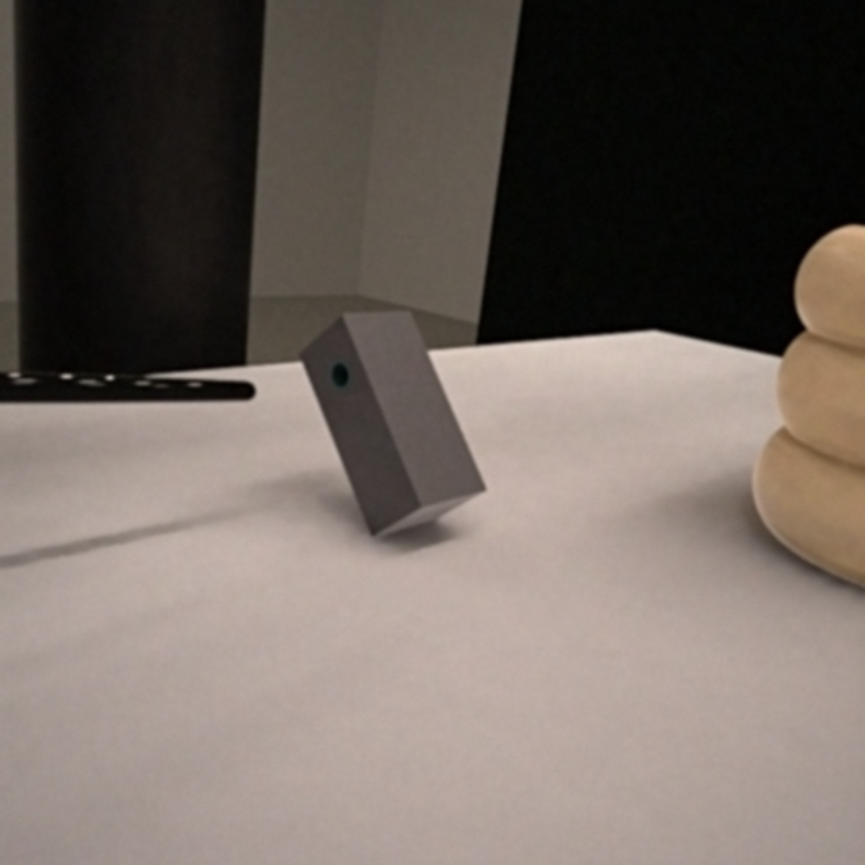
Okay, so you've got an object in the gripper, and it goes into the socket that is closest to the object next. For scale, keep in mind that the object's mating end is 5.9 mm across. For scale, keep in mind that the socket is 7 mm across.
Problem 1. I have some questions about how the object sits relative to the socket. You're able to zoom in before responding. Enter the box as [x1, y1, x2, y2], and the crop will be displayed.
[160, 240, 390, 470]
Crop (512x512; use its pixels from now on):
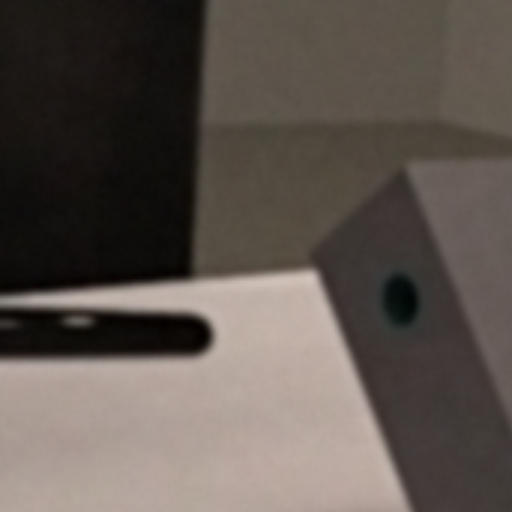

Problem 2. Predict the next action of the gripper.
Swing the object's tail end 5.8° down in the image, pivoting on its leading end. Move the object 1.8 mm up in the image and 2.8 mm closer to the camera. Then push it straight in.
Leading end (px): (210, 335)
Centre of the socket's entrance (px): (400, 300)
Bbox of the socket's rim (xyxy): [382, 273, 418, 328]
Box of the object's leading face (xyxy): [197, 315, 222, 356]
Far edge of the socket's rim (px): (382, 302)
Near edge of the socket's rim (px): (418, 298)
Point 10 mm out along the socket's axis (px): (339, 307)
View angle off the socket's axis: 48.9°
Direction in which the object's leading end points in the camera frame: [0.67, -0.02, 0.75]
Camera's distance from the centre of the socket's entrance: 25.6 cm
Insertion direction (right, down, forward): [0.68, -0.12, 0.72]
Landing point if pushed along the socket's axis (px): (387, 316)
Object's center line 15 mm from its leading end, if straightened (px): (101, 347)
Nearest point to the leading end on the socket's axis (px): (222, 319)
